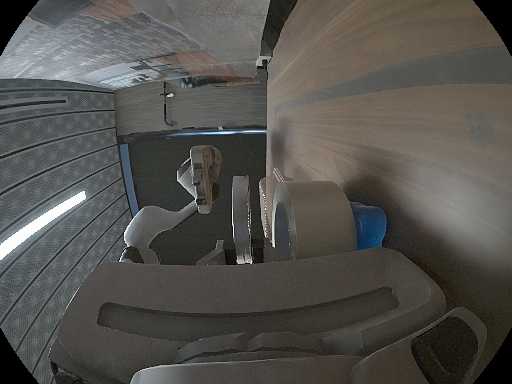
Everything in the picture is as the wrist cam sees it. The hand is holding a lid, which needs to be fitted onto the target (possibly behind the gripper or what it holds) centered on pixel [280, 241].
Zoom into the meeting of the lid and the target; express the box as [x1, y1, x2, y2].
[180, 114, 450, 384]
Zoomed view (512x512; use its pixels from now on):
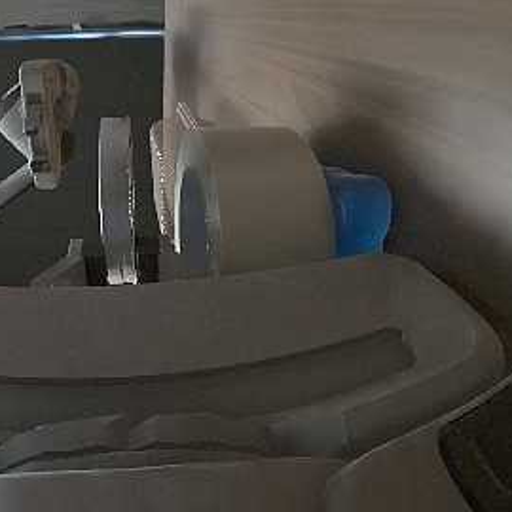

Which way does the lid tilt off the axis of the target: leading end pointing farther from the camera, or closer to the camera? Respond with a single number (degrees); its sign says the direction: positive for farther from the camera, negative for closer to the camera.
0

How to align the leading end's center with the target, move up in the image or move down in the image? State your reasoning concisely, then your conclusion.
Leading end at [132, 199], target at [190, 241]
Gap along the axis ≈ 28.9 mm
Pushed straight on, it lands at [188, 197]
Its miss has a component of 43.5 px up in the image
Scale that way ≈ 1.94 px/mm
Offset = 43.5 / 1.94 = 22.4 mm
=> Down

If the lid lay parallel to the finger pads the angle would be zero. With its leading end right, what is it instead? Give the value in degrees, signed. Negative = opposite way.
90
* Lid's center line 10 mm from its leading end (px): [112, 200]
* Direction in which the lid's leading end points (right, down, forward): [1.00, -0.04, 0.07]
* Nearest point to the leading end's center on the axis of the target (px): [133, 243]
